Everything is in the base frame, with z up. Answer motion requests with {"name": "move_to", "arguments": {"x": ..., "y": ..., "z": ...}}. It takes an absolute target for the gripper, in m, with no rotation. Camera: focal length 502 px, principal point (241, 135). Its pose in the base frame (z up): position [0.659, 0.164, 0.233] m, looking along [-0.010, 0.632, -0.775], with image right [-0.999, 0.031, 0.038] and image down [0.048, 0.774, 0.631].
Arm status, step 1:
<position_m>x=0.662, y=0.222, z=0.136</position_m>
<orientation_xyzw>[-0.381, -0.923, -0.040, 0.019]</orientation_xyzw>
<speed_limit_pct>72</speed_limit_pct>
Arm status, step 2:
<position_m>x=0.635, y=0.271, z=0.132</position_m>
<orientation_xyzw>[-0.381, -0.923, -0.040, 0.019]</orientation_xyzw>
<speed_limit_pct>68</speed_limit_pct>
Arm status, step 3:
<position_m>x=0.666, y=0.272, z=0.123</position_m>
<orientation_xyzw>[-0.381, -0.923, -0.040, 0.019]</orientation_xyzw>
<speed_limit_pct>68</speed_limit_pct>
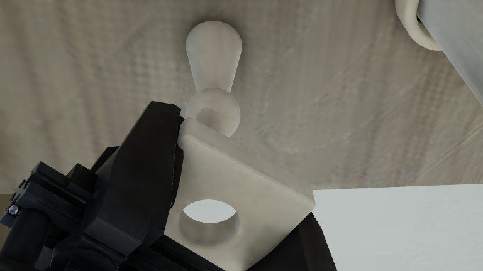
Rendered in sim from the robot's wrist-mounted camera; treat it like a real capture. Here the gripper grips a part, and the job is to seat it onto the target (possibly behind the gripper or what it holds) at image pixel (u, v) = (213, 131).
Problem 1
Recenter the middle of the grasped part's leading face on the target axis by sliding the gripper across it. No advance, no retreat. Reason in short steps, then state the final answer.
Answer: Now at x=0.666, y=0.272, z=0.123
Move by x=-0.001, y=0.000, z=0.000
x: 0.666 - 0.001 = 0.665
y: 0.272 + 0.000 = 0.272
z: 0.123 + 0.000 = 0.123
=> {"name": "move_to", "arguments": {"x": 0.665, "y": 0.272, "z": 0.123}}
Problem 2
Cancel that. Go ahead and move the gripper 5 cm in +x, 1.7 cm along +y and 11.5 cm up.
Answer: {"name": "move_to", "arguments": {"x": 0.716, "y": 0.289, "z": 0.238}}
